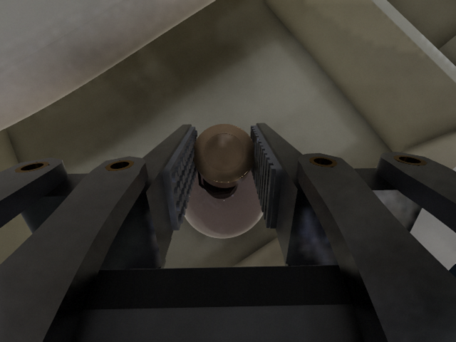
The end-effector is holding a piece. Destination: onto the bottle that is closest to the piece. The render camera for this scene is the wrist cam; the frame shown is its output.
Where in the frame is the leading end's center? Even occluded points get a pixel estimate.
(224, 160)

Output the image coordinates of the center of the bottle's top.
(218, 173)

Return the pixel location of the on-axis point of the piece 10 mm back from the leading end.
(224, 155)

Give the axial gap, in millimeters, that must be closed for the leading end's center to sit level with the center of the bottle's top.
Hard to tell from nearly end-on: roughly 0 to 8 mm. A side view would settle it.

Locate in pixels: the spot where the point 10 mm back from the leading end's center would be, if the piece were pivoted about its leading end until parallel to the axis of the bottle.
(223, 155)

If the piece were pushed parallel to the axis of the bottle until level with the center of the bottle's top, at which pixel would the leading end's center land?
(224, 161)

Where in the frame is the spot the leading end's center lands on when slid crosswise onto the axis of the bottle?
(218, 173)

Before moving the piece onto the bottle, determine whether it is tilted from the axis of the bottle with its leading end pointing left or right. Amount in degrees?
Left, 1°

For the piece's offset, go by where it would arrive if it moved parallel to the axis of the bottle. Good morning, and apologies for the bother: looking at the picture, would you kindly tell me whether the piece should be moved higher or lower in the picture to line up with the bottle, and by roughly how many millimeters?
Lower, by 6.5 mm

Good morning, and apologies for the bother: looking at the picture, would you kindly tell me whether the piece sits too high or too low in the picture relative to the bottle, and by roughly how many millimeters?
Too high, by 6.5 mm

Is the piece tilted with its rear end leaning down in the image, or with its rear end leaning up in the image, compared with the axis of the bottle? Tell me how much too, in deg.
Up, 1°

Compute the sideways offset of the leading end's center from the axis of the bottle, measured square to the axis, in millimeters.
7.3 mm
